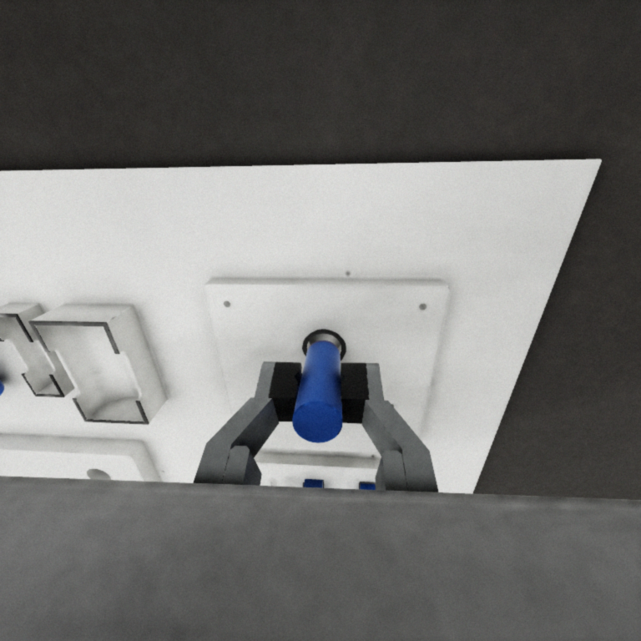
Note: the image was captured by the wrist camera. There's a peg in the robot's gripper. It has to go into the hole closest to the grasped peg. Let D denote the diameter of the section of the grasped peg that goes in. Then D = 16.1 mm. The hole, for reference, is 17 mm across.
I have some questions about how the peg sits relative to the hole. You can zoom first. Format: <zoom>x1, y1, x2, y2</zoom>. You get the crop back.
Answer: <zoom>230, 290, 430, 490</zoom>
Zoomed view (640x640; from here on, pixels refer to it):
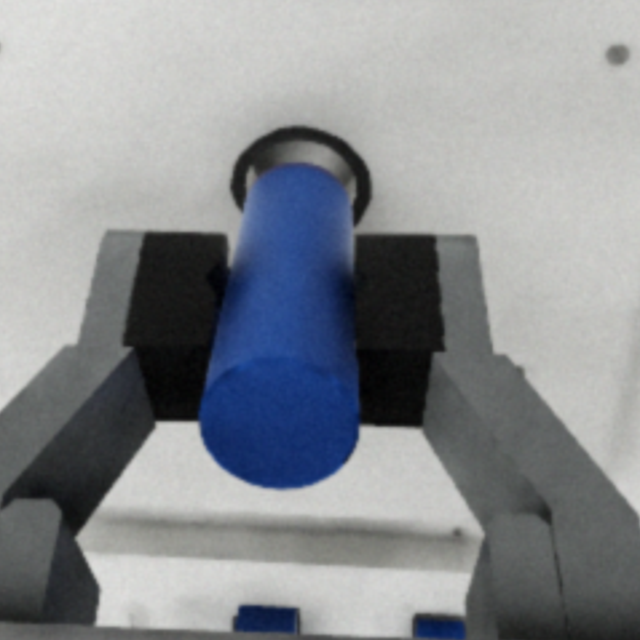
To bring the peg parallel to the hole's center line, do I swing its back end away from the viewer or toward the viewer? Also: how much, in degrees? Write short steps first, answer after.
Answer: Leading end at (298,209)
30 mm back along its center line: (287,320)
If it were straight, that would be at (283,352)
The difference has a component of 29.6 px toward the viewer
At about 6.26 px/mm, that's 29.6 / 6.26 = 4.7 mm
Its back end leans asin(4.7 / 30) = 9° that way, so its leading end points away from the viewer
=> 9° away
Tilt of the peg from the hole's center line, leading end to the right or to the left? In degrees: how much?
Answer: 0°
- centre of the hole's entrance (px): (300,187)
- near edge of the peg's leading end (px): (303,160)
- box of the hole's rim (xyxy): [246, 140, 356, 232]
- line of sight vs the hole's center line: 34°
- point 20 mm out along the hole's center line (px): (291,269)
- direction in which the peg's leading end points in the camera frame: [0.05, -0.33, 0.94]
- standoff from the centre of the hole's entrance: 6.0 mm
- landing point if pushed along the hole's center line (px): (300,187)
